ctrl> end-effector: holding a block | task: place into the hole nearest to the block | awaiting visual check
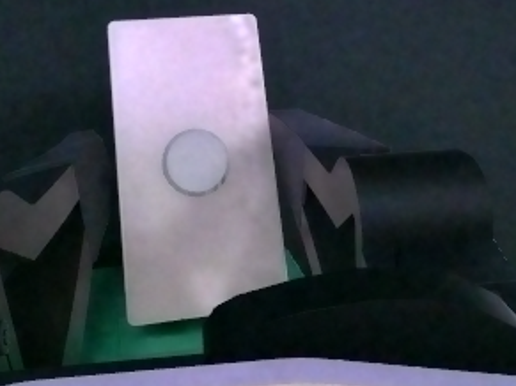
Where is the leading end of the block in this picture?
(204, 313)
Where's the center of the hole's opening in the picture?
(203, 326)
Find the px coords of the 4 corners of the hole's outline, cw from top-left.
(117, 318), (283, 300), (300, 336), (109, 357)
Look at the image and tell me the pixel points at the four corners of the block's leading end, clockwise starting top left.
(127, 315), (271, 301), (288, 310), (127, 327)
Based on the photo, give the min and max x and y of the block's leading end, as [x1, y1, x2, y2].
[127, 301, 288, 327]
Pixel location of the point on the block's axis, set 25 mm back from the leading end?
(196, 209)
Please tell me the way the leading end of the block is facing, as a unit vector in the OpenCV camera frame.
[0.08, 0.99, -0.13]
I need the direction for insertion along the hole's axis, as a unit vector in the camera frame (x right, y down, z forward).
[0.09, 0.99, 0.07]
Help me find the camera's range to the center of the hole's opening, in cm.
19.2 cm
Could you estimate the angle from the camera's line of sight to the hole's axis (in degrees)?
71°
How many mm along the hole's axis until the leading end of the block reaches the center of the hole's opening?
2.3 mm
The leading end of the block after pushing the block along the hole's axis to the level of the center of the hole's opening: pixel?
(205, 322)
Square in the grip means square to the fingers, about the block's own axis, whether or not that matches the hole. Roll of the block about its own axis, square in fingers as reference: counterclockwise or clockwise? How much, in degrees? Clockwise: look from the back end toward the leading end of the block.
counterclockwise, 7°
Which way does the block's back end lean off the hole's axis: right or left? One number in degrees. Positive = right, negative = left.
1
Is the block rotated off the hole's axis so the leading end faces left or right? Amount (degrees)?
left, 1°
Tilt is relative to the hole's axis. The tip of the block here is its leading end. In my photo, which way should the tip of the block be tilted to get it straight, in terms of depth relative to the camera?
Away from the camera
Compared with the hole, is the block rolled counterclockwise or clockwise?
counterclockwise
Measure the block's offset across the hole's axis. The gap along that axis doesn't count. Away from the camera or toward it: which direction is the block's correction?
Toward the camera.
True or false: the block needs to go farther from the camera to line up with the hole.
False
